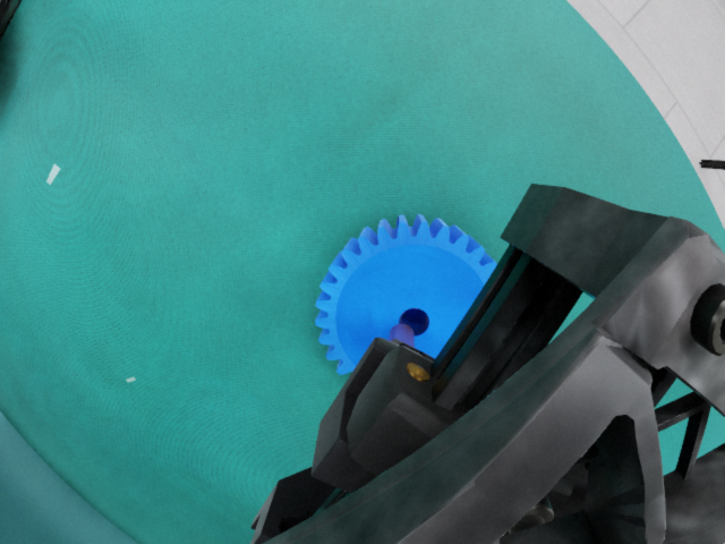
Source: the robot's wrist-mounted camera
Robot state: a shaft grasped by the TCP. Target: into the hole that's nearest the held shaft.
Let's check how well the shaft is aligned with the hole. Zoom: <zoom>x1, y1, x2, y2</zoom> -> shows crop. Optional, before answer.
<zoom>330, 280, 450, 400</zoom>
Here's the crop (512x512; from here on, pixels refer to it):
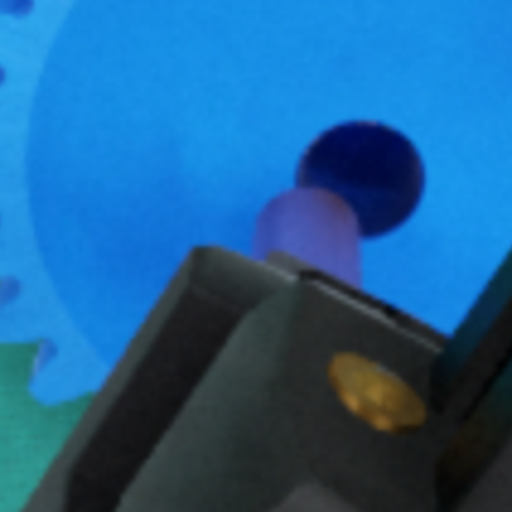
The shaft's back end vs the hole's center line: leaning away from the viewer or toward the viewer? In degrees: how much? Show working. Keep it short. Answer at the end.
If it were straight, the shaft would be seen about 25° from end-on
It's seen about 24° from end-on
Its back end leans 25 - 24 = 1° toward the viewer, so its leading end points away from the viewer
=> 1 degree toward
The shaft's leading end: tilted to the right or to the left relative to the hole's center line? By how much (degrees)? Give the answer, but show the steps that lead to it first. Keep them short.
Leading end at (306, 233)
10 mm back along its center line: (305, 271)
If it were straight, that would be at (307, 272)
The difference has a component of 2.0 px to the left
At about 9.23 px/mm, that's 2.0 / 9.23 = 0.2 mm
Its back end leans asin(0.2 / 10) = 1° that way, so its leading end points to the right
=> 1 degree right
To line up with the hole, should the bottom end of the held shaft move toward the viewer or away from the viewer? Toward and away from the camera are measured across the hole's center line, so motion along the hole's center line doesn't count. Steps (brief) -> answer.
Leading end at (306, 233), hole at (360, 181)
Gap along the axis ≈ 1.7 mm
Pushed straight in, it lands at (306, 227)
Its miss has a component of 41.8 px away from the viewer
Scale that way ≈ 7.98 px/mm
Offset = 41.8 / 7.98 = 5.2 mm
=> Toward
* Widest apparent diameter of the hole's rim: 122 px
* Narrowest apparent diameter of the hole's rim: 112 px
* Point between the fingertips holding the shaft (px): (306, 383)
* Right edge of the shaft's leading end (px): (359, 230)
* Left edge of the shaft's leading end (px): (253, 237)
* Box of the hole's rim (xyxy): [299, 124, 420, 236]
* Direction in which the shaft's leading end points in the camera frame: [0.11, -0.25, 0.96]
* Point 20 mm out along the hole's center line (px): (368, 256)
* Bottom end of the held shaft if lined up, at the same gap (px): (360, 187)
